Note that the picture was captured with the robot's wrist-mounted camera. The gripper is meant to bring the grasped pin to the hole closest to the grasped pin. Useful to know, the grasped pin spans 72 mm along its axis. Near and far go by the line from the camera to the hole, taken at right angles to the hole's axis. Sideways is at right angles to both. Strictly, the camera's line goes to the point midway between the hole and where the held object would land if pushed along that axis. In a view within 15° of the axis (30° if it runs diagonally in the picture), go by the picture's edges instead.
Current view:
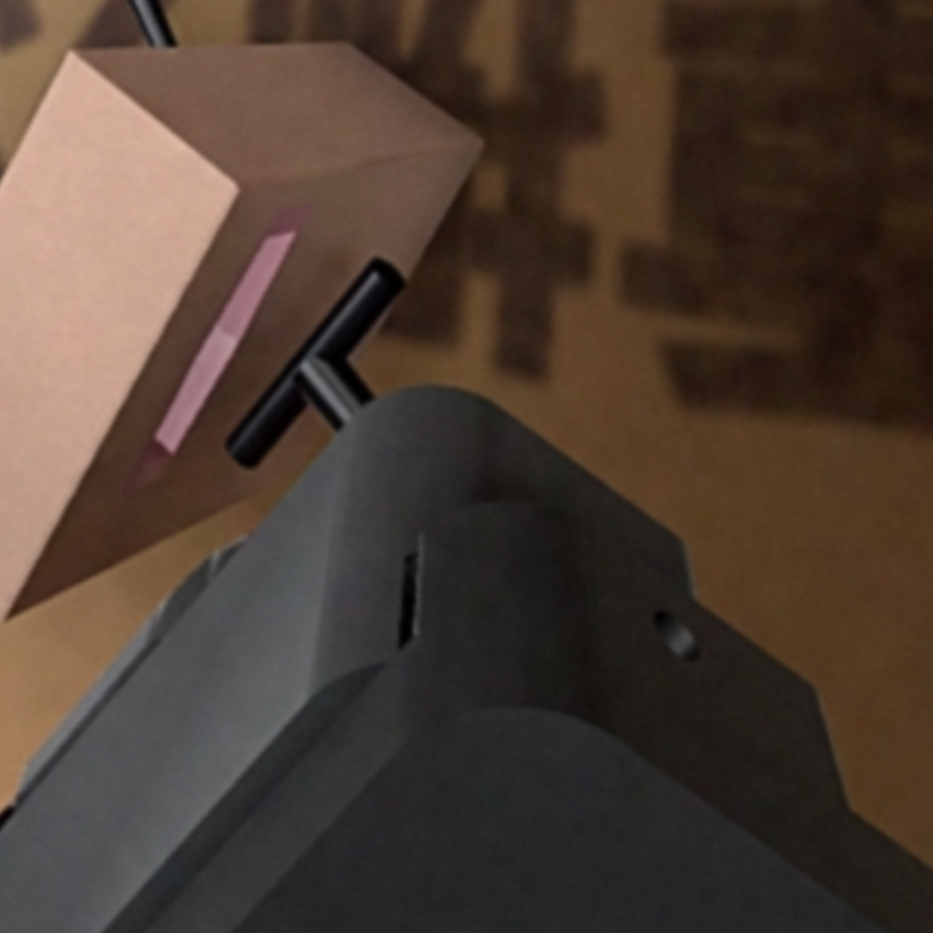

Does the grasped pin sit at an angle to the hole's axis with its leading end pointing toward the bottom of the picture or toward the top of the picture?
Up
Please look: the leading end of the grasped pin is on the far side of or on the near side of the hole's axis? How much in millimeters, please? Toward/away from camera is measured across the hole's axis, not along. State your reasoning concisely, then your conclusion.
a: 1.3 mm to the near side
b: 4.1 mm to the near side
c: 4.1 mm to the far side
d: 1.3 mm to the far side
Leading end at [301, 347], hole at [218, 349]
Gap along the axis ≈ 6.0 mm
Pushed straight in, it lands at [262, 314]
Its miss has a component of 12.6 px to the far side
Scale that way ≈ 3.06 px/mm
Offset = 12.6 / 3.06 = 4.1 mm
So: c
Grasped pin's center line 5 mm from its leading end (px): [328, 382]
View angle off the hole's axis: 70°
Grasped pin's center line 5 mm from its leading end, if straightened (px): [334, 376]
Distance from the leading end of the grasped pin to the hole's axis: 7.2 mm
